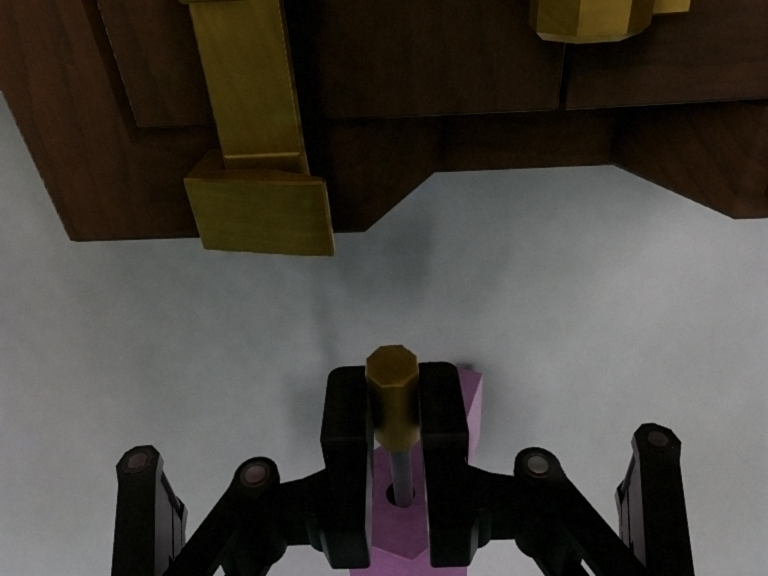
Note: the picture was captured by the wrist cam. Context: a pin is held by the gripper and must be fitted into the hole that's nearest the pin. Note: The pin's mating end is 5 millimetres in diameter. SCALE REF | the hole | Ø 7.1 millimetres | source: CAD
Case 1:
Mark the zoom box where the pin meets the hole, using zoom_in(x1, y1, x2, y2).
zoom_in(340, 400, 490, 550)
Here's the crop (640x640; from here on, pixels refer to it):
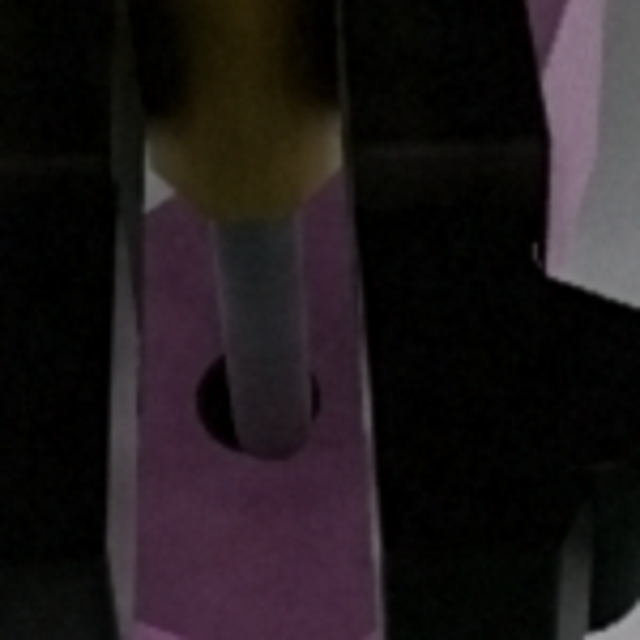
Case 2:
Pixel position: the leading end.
(274, 431)
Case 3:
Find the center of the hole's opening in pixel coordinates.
(257, 398)
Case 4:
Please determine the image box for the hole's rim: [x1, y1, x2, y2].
[204, 352, 310, 446]
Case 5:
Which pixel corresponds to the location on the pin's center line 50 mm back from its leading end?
(236, 25)
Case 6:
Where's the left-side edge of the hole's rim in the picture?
(204, 402)
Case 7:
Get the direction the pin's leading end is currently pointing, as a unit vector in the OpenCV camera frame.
[0.06, 0.68, 0.73]
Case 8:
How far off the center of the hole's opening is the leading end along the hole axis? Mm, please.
1.5 mm
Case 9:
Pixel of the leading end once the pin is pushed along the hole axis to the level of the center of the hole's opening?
(275, 444)
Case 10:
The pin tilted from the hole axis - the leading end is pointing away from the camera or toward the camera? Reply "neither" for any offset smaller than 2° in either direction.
Away
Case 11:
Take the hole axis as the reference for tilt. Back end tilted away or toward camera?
toward
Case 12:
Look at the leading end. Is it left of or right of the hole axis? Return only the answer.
Right
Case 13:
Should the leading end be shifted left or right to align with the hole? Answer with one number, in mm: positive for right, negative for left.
-0.9
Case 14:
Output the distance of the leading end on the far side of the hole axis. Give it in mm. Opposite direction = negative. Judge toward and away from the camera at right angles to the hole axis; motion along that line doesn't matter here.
-3.5
